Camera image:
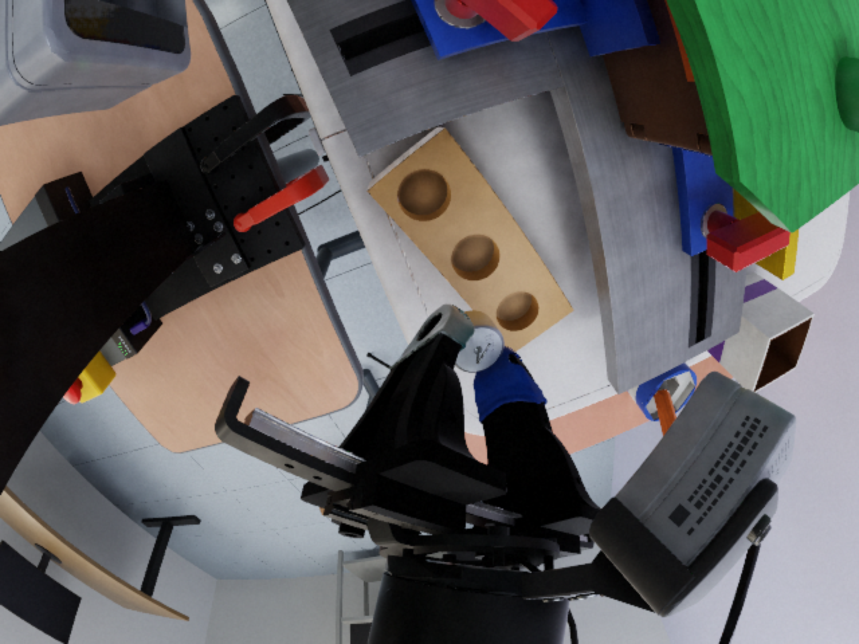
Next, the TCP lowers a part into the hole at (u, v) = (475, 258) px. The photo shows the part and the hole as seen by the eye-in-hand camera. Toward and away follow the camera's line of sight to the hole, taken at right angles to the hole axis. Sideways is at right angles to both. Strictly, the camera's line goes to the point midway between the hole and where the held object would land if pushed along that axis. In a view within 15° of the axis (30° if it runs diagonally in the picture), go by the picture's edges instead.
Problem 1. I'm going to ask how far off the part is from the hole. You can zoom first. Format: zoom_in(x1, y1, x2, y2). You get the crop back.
zoom_in(370, 190, 570, 390)
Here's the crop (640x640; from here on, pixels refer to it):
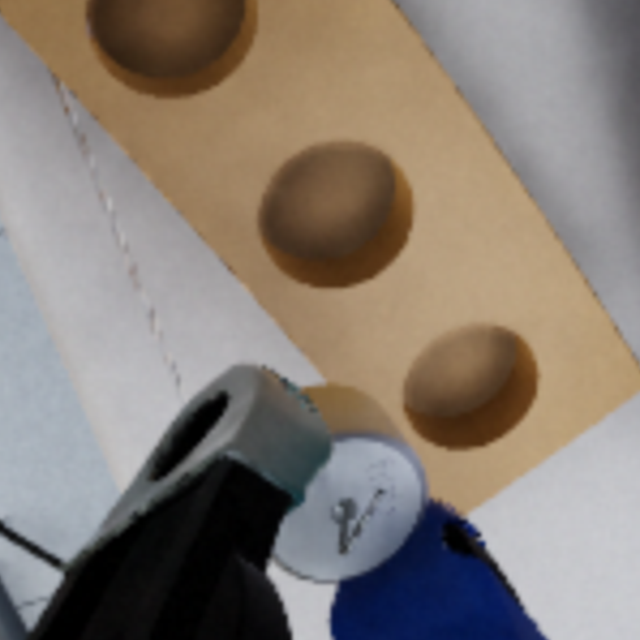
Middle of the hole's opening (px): (337, 216)
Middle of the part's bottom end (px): (315, 457)
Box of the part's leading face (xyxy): [232, 381, 394, 529]
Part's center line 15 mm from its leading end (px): (345, 512)
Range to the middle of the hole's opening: 19.5 cm
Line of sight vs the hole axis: 24°
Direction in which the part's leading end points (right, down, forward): [-0.19, -0.46, 0.87]
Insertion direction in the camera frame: [-0.10, -0.50, 0.86]
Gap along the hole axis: 33.1 mm
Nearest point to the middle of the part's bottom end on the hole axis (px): (387, 302)
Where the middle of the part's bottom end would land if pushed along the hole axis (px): (278, 353)

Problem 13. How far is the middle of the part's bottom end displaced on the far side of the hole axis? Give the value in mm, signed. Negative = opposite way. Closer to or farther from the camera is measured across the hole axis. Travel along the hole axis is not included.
18.5

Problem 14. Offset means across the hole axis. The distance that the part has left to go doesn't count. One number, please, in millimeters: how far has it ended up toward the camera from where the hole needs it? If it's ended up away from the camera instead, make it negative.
-18.5 mm
